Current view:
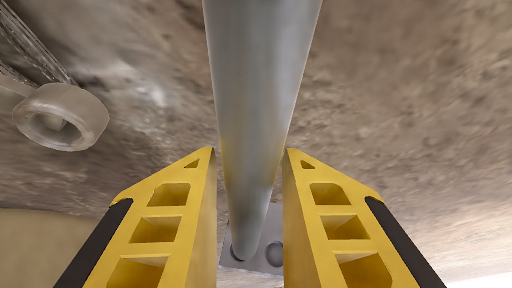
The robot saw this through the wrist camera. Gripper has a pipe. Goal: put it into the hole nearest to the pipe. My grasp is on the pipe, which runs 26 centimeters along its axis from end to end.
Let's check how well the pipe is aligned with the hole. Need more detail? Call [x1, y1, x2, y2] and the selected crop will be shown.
[200, 188, 300, 288]
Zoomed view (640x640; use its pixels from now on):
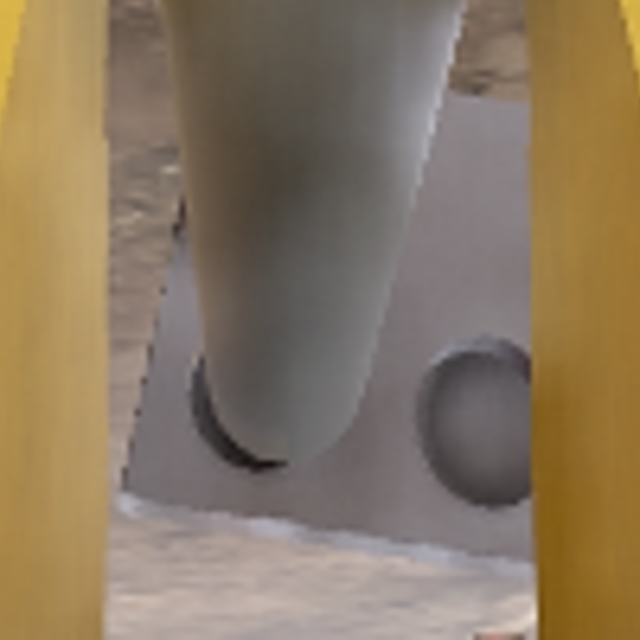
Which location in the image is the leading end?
(287, 367)
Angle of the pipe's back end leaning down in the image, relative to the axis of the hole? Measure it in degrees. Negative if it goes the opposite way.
2
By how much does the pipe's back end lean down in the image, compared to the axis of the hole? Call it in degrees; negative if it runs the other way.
2
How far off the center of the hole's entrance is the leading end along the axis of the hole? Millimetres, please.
Unclear when looking along the axis: about 22 to 50 mm. A side view would settle it.
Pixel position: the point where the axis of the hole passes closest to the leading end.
(272, 332)
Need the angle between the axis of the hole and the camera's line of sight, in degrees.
14
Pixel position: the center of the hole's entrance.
(262, 382)
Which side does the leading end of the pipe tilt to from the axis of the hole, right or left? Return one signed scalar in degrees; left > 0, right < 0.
-3
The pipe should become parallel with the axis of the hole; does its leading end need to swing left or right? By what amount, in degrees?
3° left
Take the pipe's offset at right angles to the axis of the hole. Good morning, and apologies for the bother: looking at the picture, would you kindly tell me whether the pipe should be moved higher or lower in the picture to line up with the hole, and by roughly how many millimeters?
Higher, by 5.2 mm
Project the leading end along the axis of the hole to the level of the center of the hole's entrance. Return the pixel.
(275, 415)
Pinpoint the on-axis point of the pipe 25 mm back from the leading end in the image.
(289, 326)
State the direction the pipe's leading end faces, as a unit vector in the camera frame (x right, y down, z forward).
[-0.06, 0.62, 0.78]
